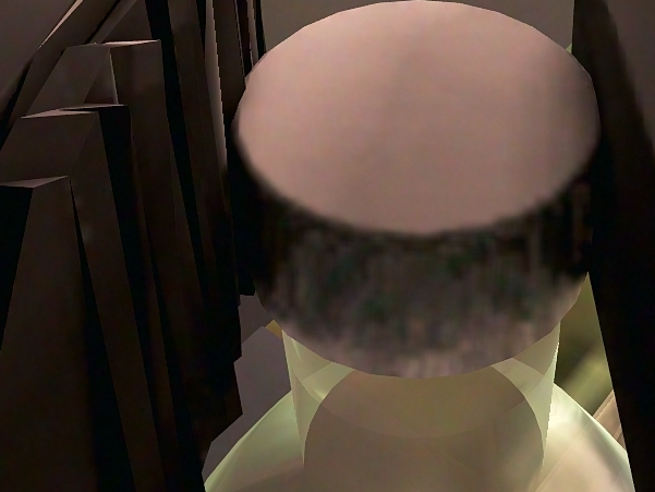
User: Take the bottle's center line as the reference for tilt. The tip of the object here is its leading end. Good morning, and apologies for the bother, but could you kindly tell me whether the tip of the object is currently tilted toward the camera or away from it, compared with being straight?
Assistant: Toward
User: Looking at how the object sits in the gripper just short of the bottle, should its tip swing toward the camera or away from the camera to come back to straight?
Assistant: Its tip should swing 2° away from the camera.
